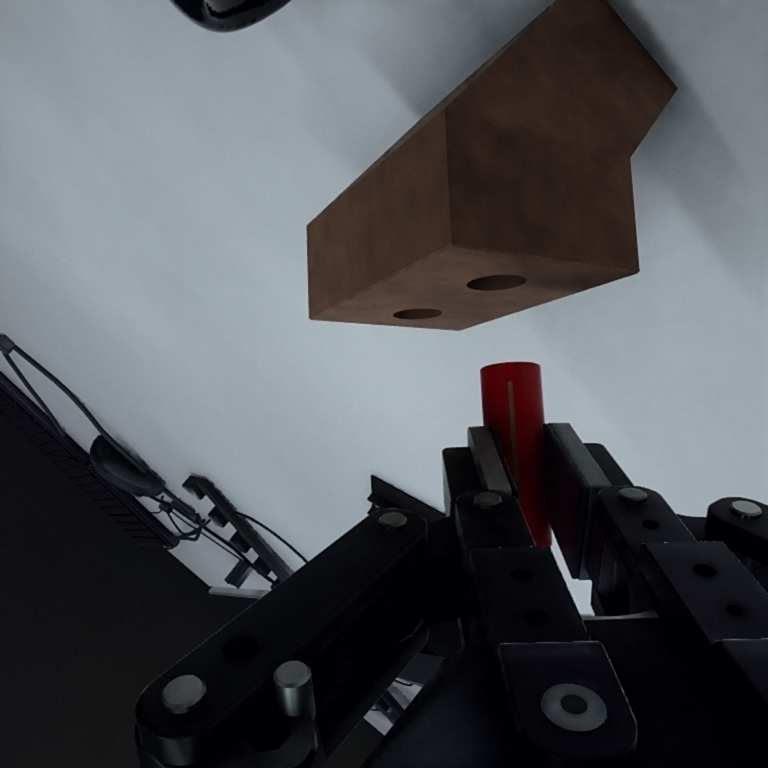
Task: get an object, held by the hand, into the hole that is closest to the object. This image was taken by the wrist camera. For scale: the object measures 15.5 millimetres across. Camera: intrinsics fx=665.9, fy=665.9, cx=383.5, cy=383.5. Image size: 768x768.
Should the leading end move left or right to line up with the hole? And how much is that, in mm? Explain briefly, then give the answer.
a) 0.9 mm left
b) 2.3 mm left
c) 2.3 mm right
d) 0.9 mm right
Leading end at (510, 367), hole at (496, 283)
Gap along the axis ≈ 25.2 mm
Pushed straight in, it lands at (504, 272)
Its miss has a component of 8.5 px right
Scale that way ≈ 3.76 px/mm
Offset = 8.5 / 3.76 = 2.3 mm
Answer: b
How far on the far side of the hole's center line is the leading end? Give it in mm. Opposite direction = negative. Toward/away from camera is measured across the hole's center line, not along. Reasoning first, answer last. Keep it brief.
Leading end at (510, 367), hole at (496, 283)
Gap along the axis ≈ 25.2 mm
Pushed straight in, it lands at (504, 272)
Its miss has a component of 10.1 px towards the camera
Scale that way ≈ 0.96 px/mm
Offset = 10.1 / 0.96 = 10.5 mm
Answer: -10.5
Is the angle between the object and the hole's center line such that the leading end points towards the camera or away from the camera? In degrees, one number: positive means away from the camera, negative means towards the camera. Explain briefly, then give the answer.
If it were straight, the object would be seen about 83° from end-on
It's seen about 79° from end-on
Its tail end leans 83 - 79 = 4° towards the camera, so its leading end points away from the camera
Answer: 4
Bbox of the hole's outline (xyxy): [466, 274, 526, 290]
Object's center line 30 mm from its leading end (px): (517, 484)
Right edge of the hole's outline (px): (526, 280)
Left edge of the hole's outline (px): (466, 285)
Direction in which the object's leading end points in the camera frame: [-0.03, -0.98, 0.17]
